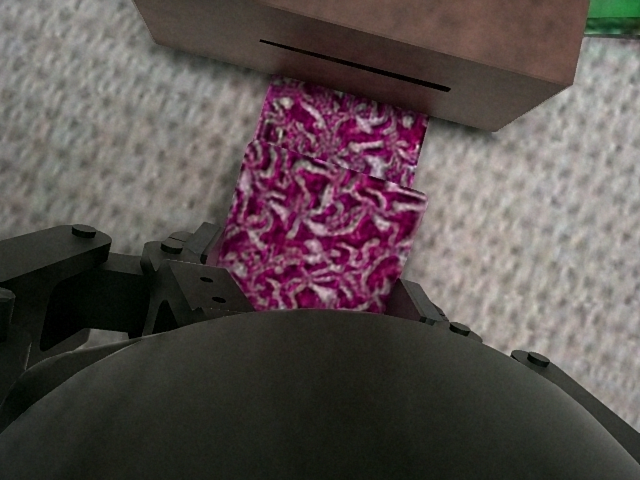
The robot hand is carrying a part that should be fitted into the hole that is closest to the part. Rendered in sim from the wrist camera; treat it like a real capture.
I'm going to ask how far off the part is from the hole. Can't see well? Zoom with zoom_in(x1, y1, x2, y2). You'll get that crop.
zoom_in(180, 10, 570, 400)
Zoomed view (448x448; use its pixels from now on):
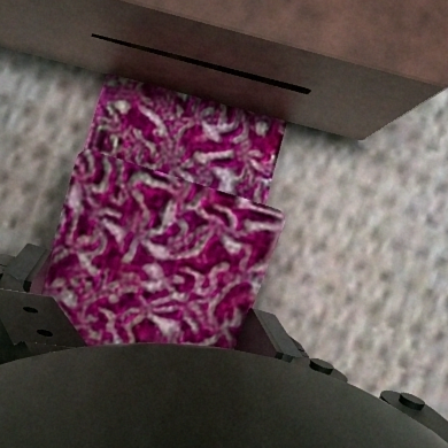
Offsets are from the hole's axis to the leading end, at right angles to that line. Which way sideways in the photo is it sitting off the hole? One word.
right
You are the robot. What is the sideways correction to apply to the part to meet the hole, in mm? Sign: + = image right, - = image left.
-3 mm
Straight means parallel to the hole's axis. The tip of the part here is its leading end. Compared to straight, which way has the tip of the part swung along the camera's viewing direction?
Toward the camera
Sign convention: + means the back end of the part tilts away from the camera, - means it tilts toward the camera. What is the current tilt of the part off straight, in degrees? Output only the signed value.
+17
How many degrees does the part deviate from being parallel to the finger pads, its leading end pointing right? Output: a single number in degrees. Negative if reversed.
0
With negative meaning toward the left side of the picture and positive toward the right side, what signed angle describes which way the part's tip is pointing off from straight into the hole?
+4°
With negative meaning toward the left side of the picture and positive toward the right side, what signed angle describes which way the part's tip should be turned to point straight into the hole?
-4°
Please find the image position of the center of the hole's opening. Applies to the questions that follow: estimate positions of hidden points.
x=202, y=63
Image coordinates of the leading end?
x=185, y=179
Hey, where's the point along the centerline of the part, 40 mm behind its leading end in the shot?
x=140, y=320
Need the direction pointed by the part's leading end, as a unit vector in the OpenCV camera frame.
[0.30, -0.93, -0.22]
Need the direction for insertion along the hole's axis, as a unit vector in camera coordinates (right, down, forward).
[0.23, -0.97, 0.07]
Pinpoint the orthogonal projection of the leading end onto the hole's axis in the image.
x=174, y=177
